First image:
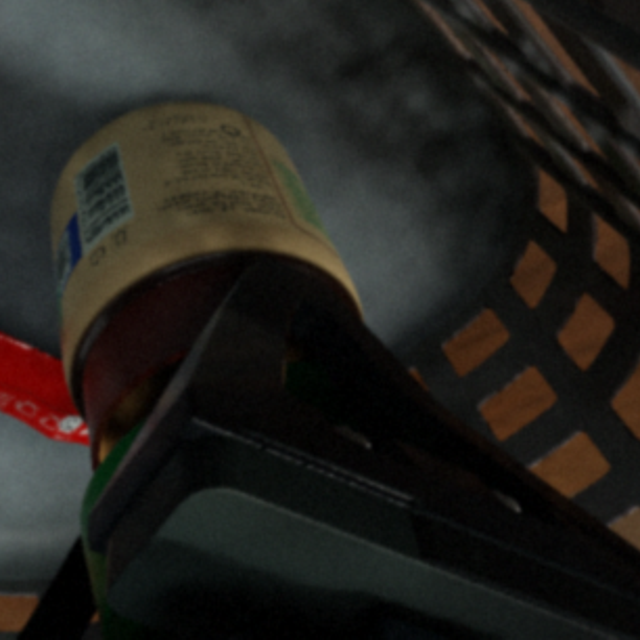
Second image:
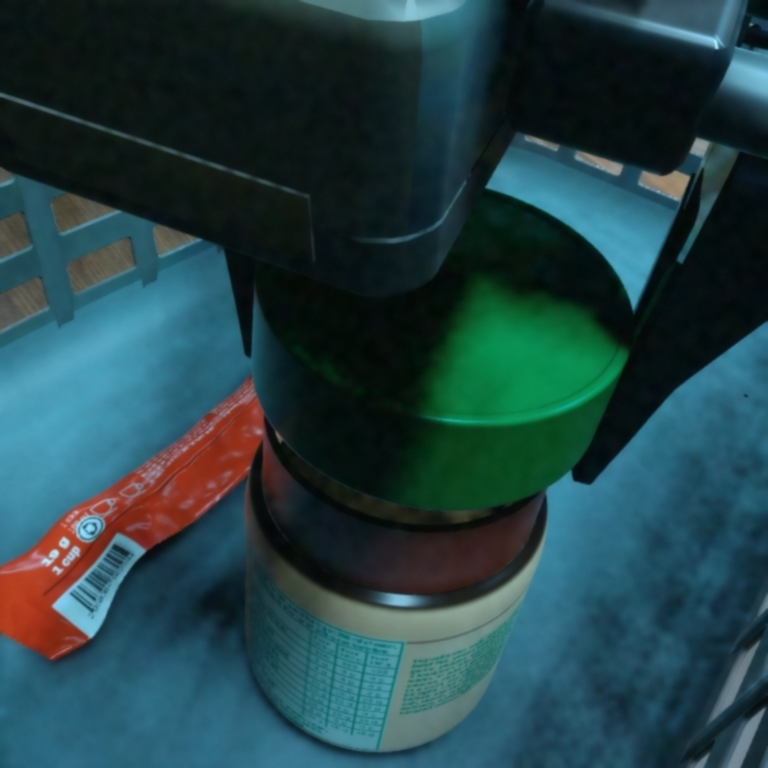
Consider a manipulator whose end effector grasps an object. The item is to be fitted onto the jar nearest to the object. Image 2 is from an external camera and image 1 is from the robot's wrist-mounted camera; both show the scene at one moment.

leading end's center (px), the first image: [256, 490]
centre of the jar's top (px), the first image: [241, 442]
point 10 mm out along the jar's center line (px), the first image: [252, 484]
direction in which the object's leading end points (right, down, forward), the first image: [-0.24, -0.61, 0.76]
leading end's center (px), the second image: [427, 366]
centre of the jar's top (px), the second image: [413, 413]
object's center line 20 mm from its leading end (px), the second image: [446, 284]
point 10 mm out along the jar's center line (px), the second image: [420, 375]
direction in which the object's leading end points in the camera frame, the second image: [-0.12, 0.69, 0.71]
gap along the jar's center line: 12.3 mm
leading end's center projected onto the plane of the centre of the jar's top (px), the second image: [418, 413]
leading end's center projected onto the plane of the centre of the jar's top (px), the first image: [241, 439]

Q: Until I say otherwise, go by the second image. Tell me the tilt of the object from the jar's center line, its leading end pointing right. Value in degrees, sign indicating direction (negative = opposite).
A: -1

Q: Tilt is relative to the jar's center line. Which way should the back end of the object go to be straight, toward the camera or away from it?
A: Away from the camera, by 4°.

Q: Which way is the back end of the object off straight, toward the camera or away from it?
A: Toward the camera, by 4°.
